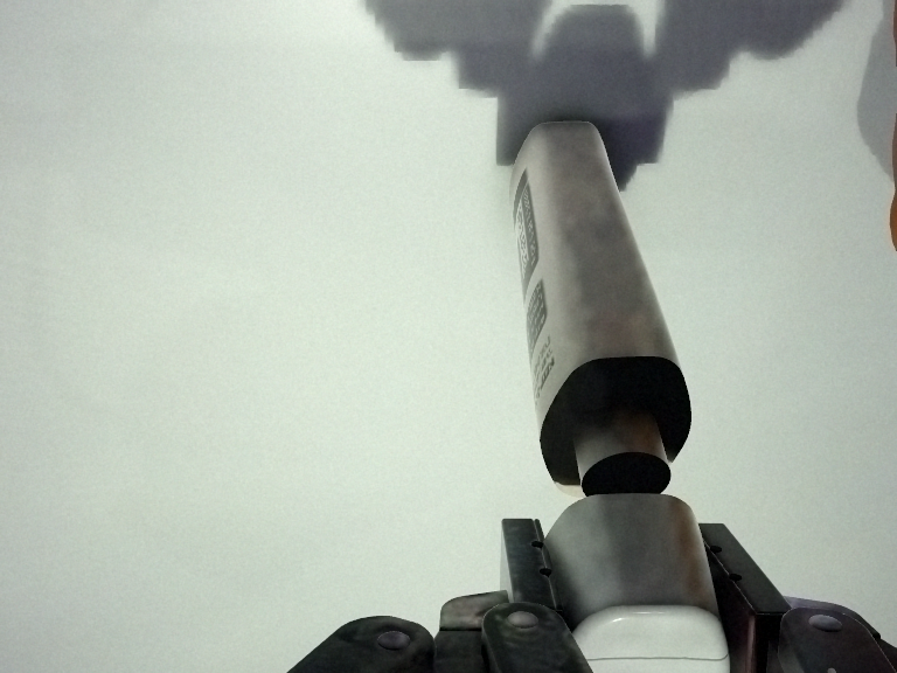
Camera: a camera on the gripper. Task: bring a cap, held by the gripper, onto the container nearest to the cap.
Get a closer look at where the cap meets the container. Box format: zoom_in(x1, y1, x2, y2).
zoom_in(390, 293, 770, 673)
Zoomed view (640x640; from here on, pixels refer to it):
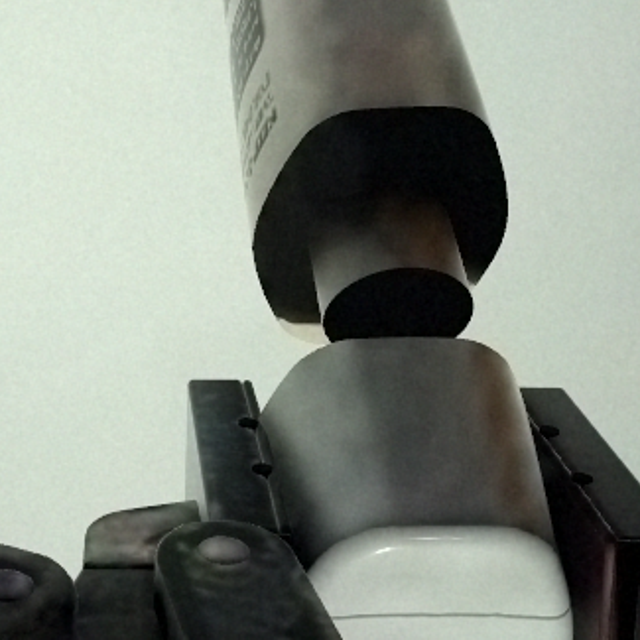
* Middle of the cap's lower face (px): (382,476)
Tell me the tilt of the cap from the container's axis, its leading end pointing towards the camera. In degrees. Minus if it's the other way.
-5
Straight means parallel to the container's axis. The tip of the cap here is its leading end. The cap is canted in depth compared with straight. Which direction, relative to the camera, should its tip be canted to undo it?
Toward the camera
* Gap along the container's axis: 20.4 mm
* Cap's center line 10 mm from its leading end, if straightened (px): (399,561)
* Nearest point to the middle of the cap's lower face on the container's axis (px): (433,467)
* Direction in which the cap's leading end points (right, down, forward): [0.00, -0.61, 0.79]
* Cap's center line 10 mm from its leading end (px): (397,556)
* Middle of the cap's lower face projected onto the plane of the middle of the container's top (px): (351,325)
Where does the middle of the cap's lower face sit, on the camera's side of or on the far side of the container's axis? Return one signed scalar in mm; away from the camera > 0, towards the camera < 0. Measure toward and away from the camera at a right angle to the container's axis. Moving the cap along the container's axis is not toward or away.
0.0
